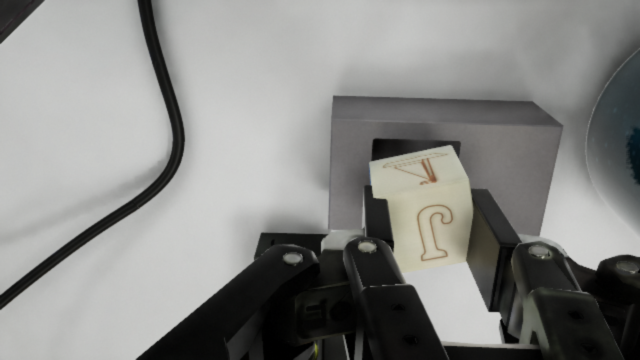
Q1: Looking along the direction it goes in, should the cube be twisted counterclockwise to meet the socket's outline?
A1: No.
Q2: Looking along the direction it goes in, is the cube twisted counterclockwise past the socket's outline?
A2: Yes.
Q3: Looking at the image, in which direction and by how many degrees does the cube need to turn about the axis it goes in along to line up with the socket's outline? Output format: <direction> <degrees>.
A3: clockwise 15.1
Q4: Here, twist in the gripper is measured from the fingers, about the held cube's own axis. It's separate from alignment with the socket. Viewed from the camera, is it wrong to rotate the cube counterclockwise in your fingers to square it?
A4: Yes
